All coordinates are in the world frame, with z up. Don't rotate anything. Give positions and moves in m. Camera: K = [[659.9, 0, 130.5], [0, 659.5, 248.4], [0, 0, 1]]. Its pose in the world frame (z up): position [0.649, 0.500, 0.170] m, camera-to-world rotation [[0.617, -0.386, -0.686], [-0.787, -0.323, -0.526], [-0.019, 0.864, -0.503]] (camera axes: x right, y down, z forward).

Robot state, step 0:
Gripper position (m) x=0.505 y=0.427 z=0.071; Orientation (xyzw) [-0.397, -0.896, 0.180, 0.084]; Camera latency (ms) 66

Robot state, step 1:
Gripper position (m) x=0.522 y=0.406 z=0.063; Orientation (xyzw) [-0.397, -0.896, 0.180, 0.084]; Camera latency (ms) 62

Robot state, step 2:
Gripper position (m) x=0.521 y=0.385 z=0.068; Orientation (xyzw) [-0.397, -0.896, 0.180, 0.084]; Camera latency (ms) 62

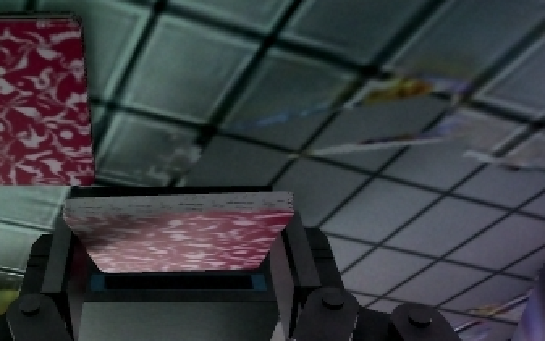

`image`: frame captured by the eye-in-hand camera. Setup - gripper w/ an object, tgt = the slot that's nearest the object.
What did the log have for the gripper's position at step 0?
x=0.505 y=0.427 z=0.071

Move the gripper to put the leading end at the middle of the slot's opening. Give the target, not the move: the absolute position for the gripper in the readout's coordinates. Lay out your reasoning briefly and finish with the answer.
Now at x=0.521 y=0.385 z=0.068
Move by x=-0.014 y=-0.012 z=-0.002
x: 0.521 - 0.014 = 0.507
y: 0.385 - 0.012 = 0.373
z: 0.068 - 0.002 = 0.066
Final answer: x=0.507 y=0.373 z=0.066
